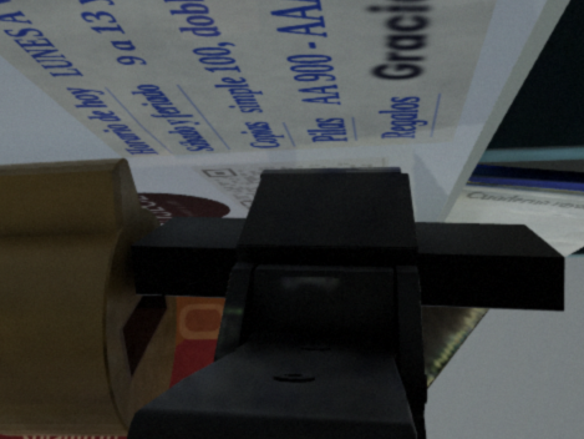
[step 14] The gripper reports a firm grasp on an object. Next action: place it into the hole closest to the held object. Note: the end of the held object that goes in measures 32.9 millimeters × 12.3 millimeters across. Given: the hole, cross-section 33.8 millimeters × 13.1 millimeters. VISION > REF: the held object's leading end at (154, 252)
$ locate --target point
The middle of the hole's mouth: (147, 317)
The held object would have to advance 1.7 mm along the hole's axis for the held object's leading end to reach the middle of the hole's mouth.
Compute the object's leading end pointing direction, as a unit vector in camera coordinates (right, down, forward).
[-0.99, -0.01, 0.17]
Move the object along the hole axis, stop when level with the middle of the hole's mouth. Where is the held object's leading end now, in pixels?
(148, 252)
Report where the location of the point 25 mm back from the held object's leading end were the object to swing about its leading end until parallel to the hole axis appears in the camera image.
(247, 248)
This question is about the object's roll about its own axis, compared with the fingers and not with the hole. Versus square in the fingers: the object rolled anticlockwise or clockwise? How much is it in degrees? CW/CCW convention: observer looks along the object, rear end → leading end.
clockwise, 10.6 degrees
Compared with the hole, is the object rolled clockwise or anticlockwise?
clockwise
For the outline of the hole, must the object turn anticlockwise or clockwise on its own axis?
anticlockwise
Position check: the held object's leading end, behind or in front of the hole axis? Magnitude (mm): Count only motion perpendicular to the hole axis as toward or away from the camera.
behind, 1 mm
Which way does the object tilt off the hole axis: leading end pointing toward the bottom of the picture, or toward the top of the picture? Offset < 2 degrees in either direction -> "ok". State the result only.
up
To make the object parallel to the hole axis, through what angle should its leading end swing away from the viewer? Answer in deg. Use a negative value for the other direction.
-1.3
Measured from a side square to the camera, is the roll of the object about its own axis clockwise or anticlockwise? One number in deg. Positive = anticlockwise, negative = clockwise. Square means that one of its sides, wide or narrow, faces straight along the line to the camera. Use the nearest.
15.8
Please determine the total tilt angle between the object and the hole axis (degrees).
3.7 degrees
